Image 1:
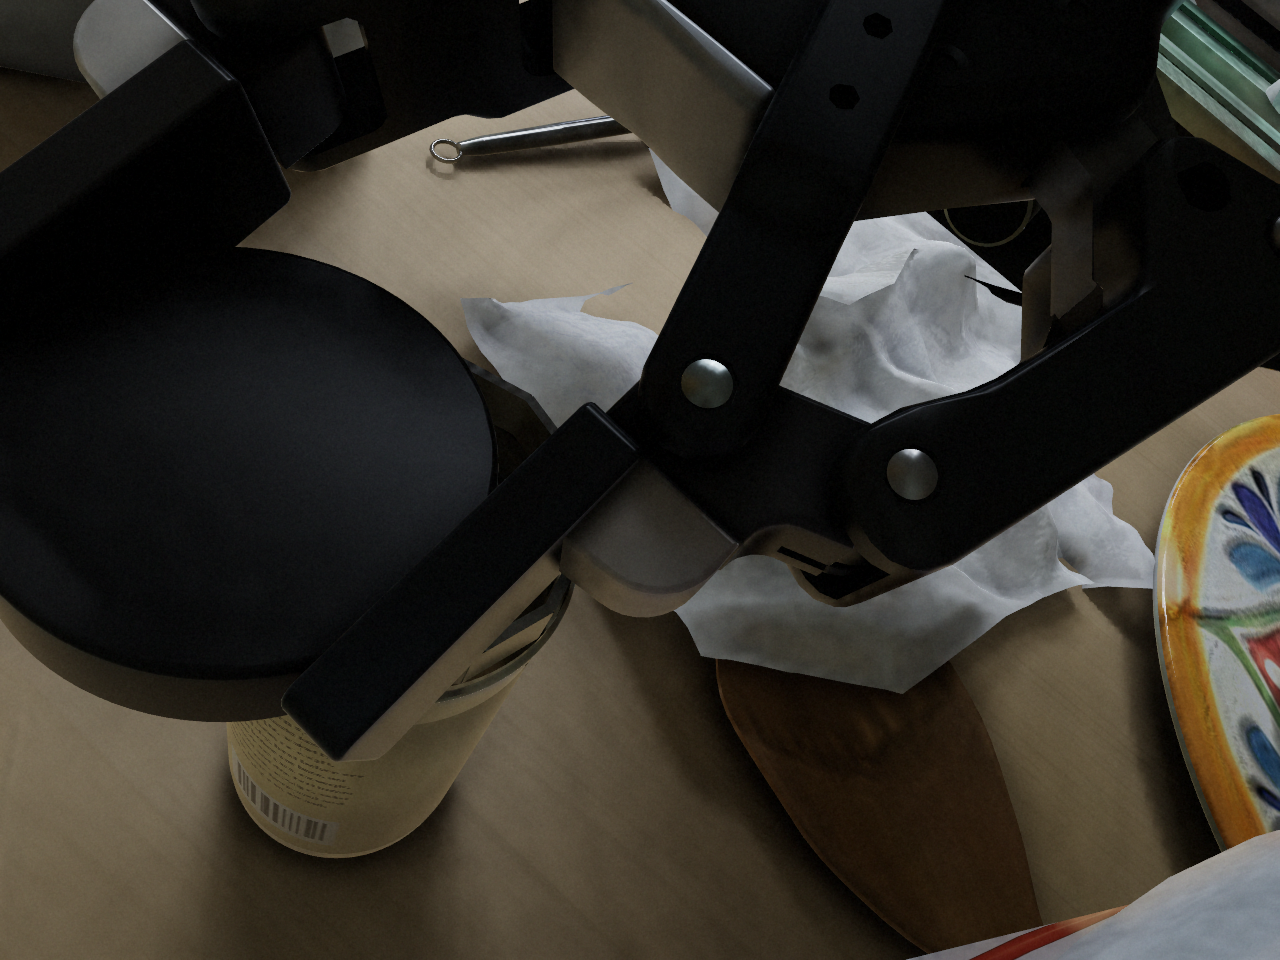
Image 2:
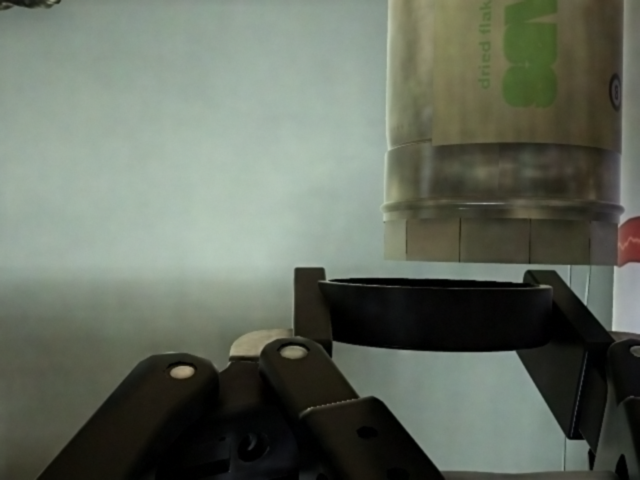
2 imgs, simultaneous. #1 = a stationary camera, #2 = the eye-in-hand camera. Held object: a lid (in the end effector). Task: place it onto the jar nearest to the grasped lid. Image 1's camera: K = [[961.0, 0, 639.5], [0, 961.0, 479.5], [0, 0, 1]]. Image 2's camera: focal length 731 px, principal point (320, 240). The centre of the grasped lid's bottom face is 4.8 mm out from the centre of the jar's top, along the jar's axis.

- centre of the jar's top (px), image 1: (416, 490)
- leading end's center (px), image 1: (248, 493)
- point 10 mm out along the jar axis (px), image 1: (429, 444)
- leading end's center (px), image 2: (431, 282)
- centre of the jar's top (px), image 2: (496, 262)
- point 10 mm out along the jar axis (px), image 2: (495, 313)
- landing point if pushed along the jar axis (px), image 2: (432, 260)
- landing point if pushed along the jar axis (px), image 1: (248, 514)
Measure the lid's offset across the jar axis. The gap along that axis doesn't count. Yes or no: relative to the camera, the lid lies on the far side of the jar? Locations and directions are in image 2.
Yes
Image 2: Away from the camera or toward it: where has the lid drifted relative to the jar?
Away from it
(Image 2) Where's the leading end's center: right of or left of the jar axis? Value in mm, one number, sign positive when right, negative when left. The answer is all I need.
-13
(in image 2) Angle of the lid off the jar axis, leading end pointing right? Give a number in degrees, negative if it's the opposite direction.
-0.1
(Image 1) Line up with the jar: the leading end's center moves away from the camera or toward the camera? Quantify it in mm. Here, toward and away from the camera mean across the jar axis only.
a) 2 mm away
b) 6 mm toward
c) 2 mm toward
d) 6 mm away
d
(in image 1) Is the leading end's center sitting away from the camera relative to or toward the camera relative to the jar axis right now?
toward
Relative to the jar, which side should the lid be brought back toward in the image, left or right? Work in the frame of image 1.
Right
